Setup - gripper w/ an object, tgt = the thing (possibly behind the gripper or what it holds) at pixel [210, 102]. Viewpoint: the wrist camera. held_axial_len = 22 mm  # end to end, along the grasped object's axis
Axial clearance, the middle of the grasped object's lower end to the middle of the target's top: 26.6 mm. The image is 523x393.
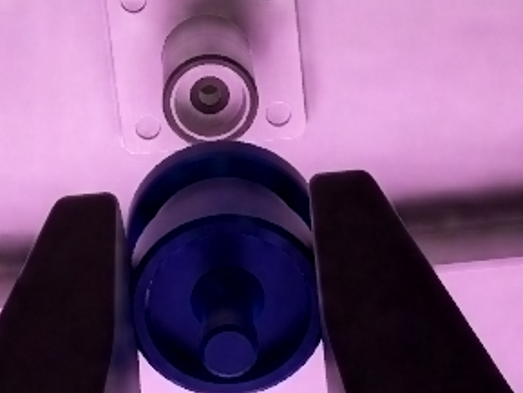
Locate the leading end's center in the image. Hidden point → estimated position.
(223, 229)

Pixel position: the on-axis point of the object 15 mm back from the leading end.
(227, 308)

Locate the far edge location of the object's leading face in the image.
(231, 318)

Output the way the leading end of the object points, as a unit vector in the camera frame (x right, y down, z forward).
[0.02, -0.34, 0.94]

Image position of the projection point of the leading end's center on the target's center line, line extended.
(218, 202)

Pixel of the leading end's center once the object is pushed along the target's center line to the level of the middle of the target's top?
(214, 125)

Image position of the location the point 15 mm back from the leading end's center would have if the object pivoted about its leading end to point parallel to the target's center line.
(230, 304)

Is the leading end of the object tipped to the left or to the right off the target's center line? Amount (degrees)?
1° right

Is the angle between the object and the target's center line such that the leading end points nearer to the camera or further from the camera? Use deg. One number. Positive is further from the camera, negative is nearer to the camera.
-1

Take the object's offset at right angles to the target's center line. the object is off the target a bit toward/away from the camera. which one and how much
away, 2.1 mm

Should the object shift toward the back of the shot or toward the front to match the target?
Toward the front

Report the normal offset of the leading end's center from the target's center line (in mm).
2.1

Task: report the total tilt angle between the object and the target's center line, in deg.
2
